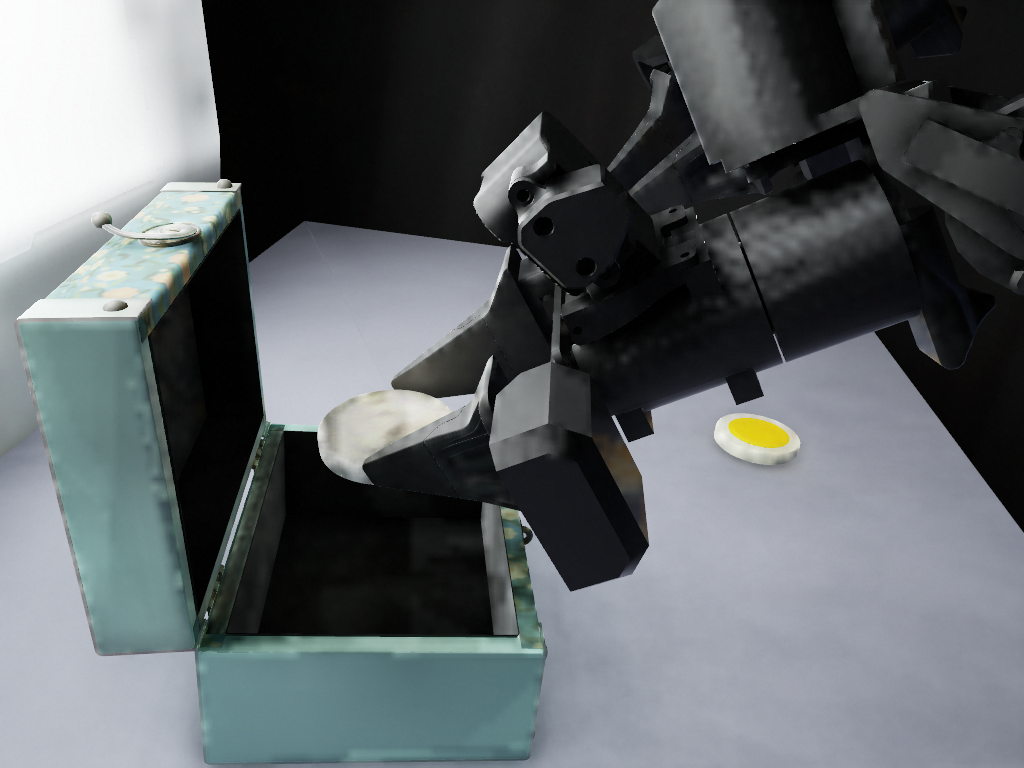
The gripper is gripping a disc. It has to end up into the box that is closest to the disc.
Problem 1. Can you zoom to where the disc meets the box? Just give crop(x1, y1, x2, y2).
crop(50, 218, 600, 768)
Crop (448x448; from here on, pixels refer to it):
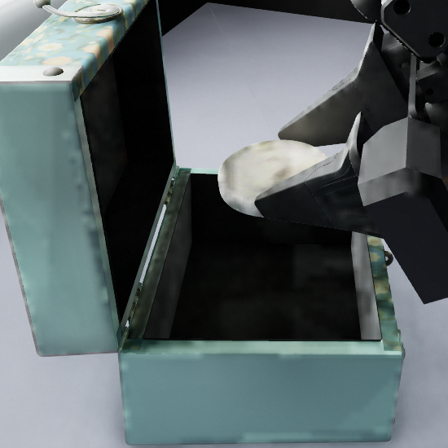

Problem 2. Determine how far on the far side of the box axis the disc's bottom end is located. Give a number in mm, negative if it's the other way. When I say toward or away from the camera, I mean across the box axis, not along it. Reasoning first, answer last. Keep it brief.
Lower end at (276, 183), box at (271, 243)
Gap along the axis ≈ 36.1 mm
Pushed straight in, it lands at (273, 242)
Its miss has a component of 1.6 px to the far side
Scale that way ≈ 1.1 px/mm
Offset = 1.6 / 1.1 = 1.5 mm
Answer: 1.5

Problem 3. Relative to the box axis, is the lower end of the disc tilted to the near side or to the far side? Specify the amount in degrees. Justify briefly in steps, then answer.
Lower end at (276, 183)
10 mm back along its center line: (274, 167)
If it were straight, that would be at (276, 166)
The difference has a component of 0.9 px to the near side
At about 0.97 px/mm, that's 0.9 / 0.97 = 0.9 mm
Its top leans asin(0.9 / 10) = 5° that way, so its lower end points to the far side
Answer: Far side, 5°

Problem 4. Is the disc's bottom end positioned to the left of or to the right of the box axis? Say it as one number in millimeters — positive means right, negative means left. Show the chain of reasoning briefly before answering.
Lower end at (276, 183), box at (271, 243)
Gap along the axis ≈ 36.1 mm
Pushed straight in, it lands at (273, 242)
Its miss has a component of 2.3 px right
Scale that way ≈ 1.9 px/mm
Offset = 2.3 / 1.9 = 1.2 mm
Answer: 1.2

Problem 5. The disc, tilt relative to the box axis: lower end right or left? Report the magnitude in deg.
Right, 6°

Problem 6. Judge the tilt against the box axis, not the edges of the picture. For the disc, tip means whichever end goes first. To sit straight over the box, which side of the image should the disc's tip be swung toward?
Left
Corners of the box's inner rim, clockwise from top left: (190, 173), (357, 179), (382, 340), (143, 338)
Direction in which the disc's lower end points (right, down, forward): [0.00, 0.85, 0.53]
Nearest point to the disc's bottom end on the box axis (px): (273, 185)
